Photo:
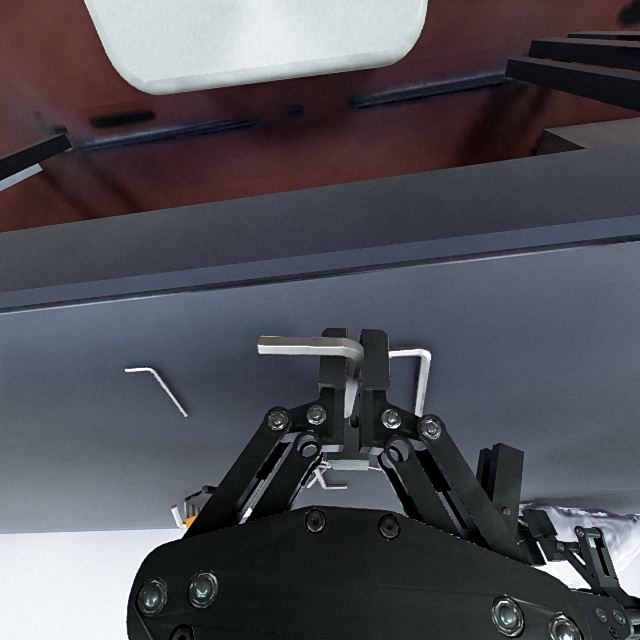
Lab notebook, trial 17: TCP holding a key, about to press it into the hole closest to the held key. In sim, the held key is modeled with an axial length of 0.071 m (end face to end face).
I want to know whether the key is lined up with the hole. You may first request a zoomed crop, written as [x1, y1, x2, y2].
[300, 370, 400, 470]
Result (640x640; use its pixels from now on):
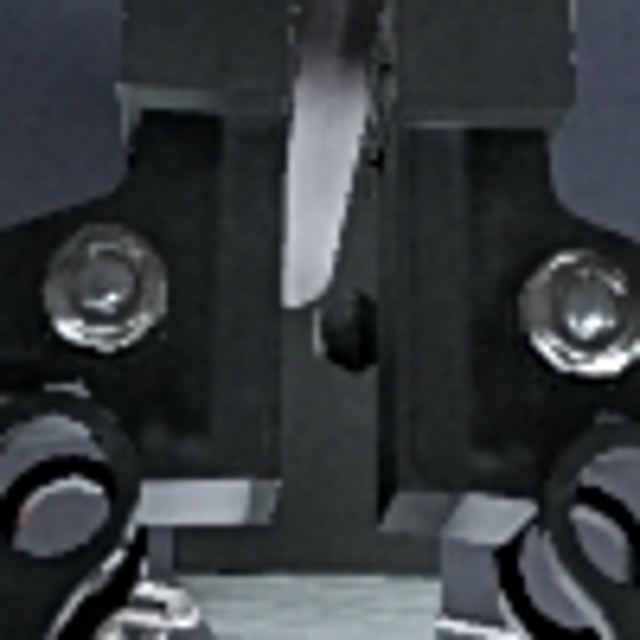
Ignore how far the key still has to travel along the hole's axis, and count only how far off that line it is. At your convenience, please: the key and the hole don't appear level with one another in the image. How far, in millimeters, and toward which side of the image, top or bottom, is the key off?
Toward the bottom, 2.7 mm
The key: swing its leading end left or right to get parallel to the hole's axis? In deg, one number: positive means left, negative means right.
-5
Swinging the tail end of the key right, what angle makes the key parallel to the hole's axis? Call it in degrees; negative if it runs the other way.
-5
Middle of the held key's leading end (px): [293, 270]
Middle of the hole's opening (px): [354, 330]
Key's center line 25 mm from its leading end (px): [310, 164]
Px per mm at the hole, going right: 12.0
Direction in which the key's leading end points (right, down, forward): [0.03, 0.50, 0.86]
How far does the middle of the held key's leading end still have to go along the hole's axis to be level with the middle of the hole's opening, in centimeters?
Hard to tell from nearly end-on: probably 1.80 to 3.70 cm. A look from the side would help.
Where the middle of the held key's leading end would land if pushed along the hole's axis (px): [309, 365]
